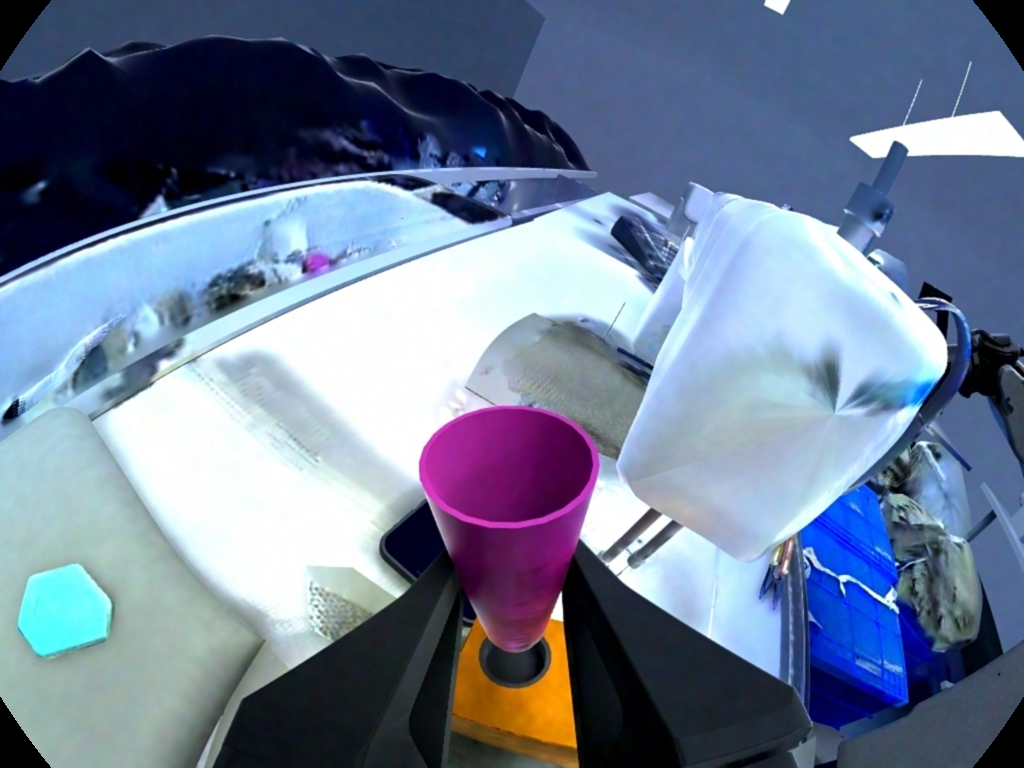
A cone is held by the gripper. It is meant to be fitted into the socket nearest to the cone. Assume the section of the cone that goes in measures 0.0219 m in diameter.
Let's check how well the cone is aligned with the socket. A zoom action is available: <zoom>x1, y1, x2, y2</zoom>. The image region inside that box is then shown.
<zoom>370, 478, 660, 768</zoom>
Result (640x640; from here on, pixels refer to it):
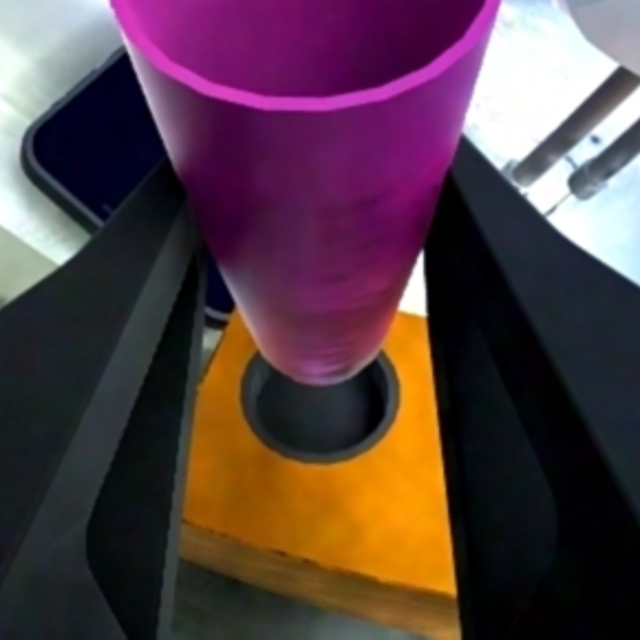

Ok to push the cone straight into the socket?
Yes. It's lined up and straight, so push it straight in.

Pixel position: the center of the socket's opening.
(320, 392)

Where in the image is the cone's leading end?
(320, 338)

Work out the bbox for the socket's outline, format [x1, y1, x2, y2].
[251, 333, 388, 454]

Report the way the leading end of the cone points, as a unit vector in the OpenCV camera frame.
[0.02, 0.85, 0.53]

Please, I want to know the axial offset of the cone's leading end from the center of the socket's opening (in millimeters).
27.7 mm

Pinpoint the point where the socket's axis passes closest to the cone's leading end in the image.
(322, 335)

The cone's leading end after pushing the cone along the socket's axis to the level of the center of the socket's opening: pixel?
(319, 394)

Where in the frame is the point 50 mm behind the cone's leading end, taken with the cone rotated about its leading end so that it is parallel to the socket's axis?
(324, 172)
